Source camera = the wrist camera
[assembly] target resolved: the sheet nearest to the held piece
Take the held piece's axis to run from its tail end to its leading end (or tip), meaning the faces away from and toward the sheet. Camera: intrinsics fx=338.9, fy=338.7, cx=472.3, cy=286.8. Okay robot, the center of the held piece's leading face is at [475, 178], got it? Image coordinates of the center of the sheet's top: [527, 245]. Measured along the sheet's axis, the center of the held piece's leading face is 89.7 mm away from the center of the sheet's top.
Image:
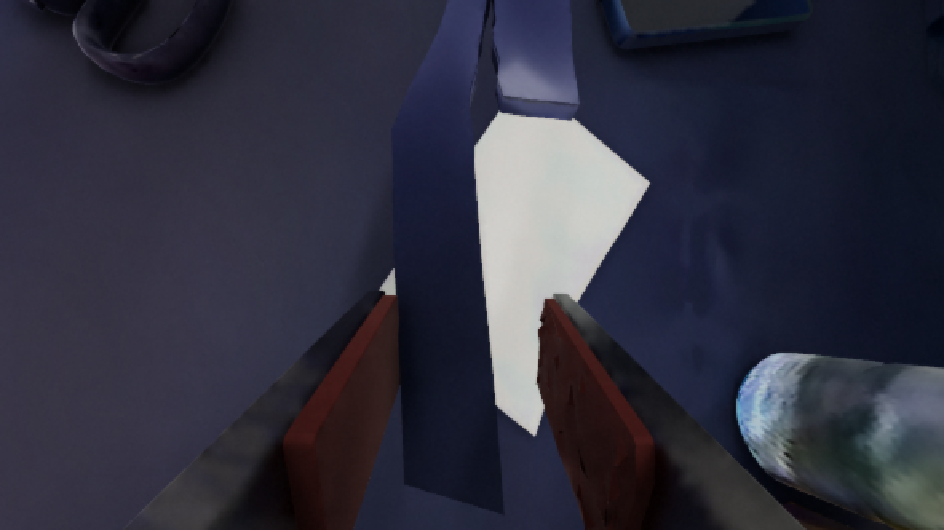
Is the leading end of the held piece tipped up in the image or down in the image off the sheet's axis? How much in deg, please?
Down, 0.5°
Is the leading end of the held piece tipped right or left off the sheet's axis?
Right
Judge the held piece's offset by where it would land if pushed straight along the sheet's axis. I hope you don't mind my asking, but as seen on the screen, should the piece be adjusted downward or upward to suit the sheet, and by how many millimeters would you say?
Upward, 5.8 mm
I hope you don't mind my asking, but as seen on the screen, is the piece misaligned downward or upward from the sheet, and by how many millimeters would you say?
Downward, 5.8 mm
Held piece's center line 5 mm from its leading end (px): [475, 169]
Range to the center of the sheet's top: 18.8 cm
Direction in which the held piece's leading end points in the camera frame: [0.00, 0.11, 0.99]
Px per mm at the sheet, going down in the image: 1.8
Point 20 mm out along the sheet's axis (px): [542, 236]
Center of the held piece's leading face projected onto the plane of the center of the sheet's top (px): [434, 251]
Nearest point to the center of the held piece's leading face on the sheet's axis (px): [645, 175]
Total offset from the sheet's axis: 50.6 mm
